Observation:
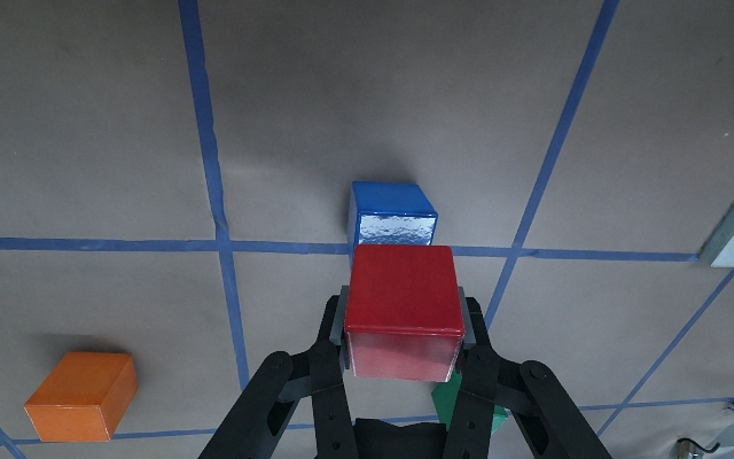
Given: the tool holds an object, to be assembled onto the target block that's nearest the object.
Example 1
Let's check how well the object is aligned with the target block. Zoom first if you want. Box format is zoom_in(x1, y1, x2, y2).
zoom_in(270, 140, 530, 400)
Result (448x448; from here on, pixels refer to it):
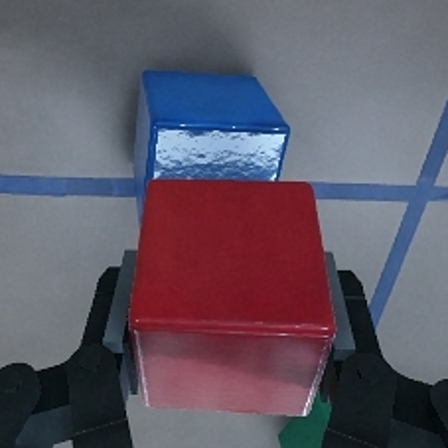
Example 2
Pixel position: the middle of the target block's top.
(213, 185)
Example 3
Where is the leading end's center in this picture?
(226, 228)
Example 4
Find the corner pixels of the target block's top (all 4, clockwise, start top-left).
(153, 122), (293, 128), (265, 240), (141, 239)
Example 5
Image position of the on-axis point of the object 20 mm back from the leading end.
(227, 280)
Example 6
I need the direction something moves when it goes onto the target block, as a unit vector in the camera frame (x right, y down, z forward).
[-0.11, -0.50, 0.86]
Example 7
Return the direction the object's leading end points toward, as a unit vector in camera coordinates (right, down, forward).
[0.07, -0.68, 0.73]
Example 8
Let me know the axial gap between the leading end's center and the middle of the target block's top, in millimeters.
22
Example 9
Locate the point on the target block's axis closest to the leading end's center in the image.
(226, 223)
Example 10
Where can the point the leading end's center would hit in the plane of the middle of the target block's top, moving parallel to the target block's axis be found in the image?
(213, 190)
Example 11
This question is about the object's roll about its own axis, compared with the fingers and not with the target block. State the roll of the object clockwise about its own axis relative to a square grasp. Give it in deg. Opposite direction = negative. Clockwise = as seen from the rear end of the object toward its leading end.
3
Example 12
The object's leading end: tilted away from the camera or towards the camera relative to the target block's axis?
towards
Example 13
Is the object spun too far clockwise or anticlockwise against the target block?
anticlockwise
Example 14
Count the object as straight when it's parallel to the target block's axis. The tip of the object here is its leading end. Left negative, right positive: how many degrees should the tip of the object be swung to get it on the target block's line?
-14°
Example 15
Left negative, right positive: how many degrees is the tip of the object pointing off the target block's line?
14°
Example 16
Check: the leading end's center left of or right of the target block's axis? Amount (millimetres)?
1 mm left
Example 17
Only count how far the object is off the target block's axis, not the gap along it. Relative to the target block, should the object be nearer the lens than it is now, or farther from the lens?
Nearer
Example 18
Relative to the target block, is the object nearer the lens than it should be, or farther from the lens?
Farther
